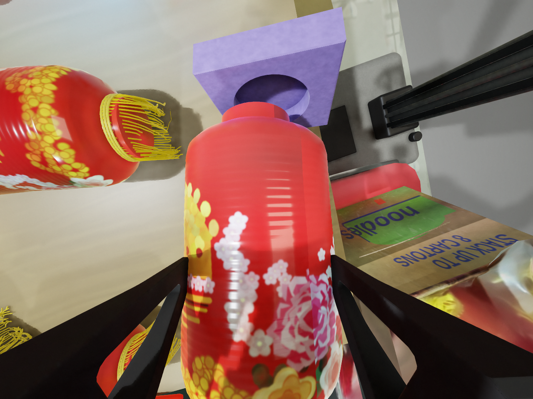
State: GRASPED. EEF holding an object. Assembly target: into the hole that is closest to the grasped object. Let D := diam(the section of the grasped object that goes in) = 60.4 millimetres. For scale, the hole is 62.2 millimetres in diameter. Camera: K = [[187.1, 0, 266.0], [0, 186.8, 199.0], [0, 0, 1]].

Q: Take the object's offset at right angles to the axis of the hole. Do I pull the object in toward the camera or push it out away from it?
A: Pull it in toward the camera, 3.6 mm.
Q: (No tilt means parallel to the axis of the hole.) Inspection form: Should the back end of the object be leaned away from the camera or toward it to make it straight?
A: The back end should be leaned 3° toward the camera.
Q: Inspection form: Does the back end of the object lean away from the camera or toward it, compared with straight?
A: The back end leans 3° away from the camera.
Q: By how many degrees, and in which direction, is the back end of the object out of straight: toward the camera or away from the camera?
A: 3°, away from the camera
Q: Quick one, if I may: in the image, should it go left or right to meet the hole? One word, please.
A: right
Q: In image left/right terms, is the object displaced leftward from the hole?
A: Yes
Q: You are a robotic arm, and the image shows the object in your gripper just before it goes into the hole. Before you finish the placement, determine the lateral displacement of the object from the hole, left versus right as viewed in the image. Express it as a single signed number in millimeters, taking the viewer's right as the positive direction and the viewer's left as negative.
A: -13.8 mm
